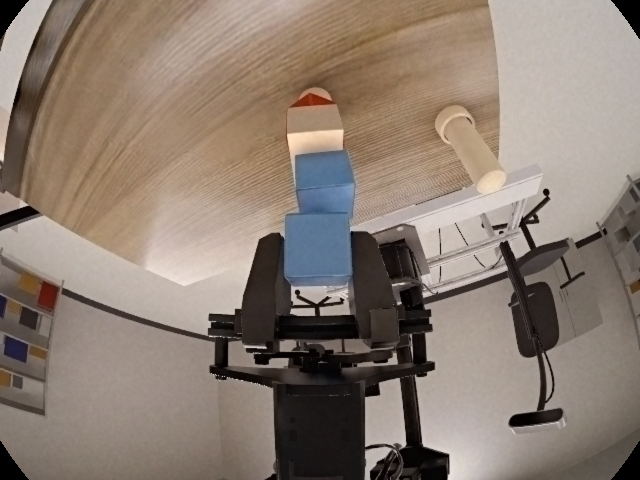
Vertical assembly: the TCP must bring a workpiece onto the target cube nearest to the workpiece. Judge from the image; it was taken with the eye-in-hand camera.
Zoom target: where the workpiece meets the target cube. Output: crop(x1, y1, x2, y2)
crop(230, 160, 390, 320)
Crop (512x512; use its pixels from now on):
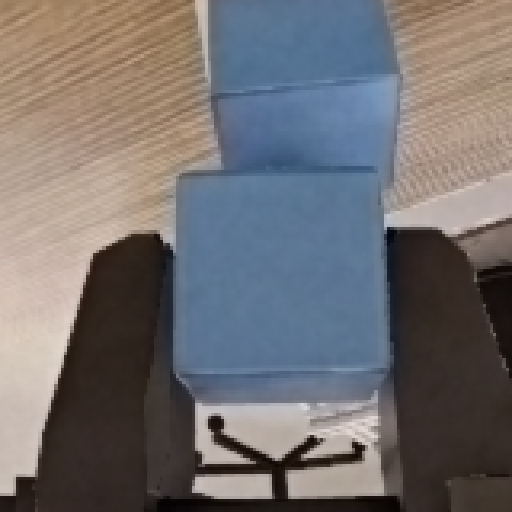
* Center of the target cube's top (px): (309, 146)
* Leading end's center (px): (279, 204)
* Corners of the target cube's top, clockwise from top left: (206, 94), (404, 76), (394, 191), (228, 207)
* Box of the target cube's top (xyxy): [206, 76, 404, 207]
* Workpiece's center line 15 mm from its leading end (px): (280, 298)
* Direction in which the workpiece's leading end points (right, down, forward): [-0.02, -0.95, 0.30]
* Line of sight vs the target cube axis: 51.7 deg

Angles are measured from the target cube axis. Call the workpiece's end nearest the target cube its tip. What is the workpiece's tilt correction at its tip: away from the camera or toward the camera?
The tip needs 13.2° away from the camera.

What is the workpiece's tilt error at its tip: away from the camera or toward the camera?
The tip is off by 13.2° toward the camera.

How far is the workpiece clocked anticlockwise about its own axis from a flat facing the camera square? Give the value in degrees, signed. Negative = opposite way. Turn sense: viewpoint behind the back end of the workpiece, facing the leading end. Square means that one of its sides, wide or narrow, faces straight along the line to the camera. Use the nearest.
0.7

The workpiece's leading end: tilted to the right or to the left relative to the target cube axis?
Right

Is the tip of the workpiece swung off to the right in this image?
Yes.

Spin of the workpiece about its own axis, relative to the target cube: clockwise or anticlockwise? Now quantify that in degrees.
1.7 deg clockwise
